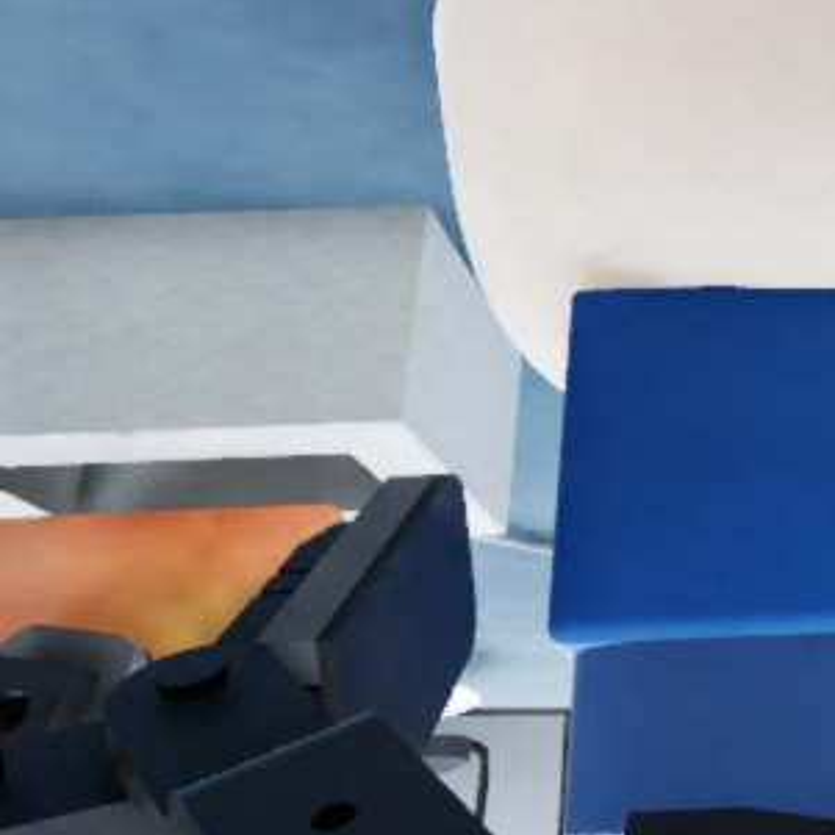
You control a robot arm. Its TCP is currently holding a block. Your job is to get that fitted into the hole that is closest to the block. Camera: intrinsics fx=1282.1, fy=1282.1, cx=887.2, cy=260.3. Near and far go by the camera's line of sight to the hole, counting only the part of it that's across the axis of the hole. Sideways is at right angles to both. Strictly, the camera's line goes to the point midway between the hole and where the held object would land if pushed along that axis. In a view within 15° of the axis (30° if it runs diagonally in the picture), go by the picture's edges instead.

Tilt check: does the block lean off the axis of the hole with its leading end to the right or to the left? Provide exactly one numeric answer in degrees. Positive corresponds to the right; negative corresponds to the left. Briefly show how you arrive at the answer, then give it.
Leading end at (193, 543)
10 mm back along its center line: (179, 597)
If it were straight, that would be at (182, 598)
The difference has a component of 3.5 px to the left
At about 6.3 px/mm, that's 3.5 / 6.3 = 0.6 mm
Its rear end leans asin(0.6 / 10) = 3° that way, so its leading end points to the right
So: 3
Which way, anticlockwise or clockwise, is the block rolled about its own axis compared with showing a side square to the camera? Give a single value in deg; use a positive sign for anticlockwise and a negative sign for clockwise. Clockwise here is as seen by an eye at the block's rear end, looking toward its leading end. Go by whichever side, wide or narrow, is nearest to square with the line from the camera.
29
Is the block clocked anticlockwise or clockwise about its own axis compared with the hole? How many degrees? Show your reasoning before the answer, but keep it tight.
Across its leading end, its midline runs from (21, 550) to (364, 536)
Matched to the hole, that would run from (19, 549) to (365, 537)
So it's rolled about 1° anticlockwise
So: Anticlockwise, 1 degree
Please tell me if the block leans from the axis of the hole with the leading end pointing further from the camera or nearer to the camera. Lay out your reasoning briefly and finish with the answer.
If it were straight, the block would be seen about 76° from end-on
It's seen about 71° from end-on
Its rear end leans 76 - 71 = 5° nearer to the camera, so its leading end points further from the camera
So: Further
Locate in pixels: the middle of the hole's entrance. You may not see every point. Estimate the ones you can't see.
(201, 490)
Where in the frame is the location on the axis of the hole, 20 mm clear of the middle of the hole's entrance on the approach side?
(179, 599)
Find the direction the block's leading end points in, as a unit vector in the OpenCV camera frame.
[-0.04, -0.84, 0.54]
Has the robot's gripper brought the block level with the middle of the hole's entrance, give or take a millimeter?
No
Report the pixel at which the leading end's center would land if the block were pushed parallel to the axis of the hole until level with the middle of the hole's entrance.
(203, 491)
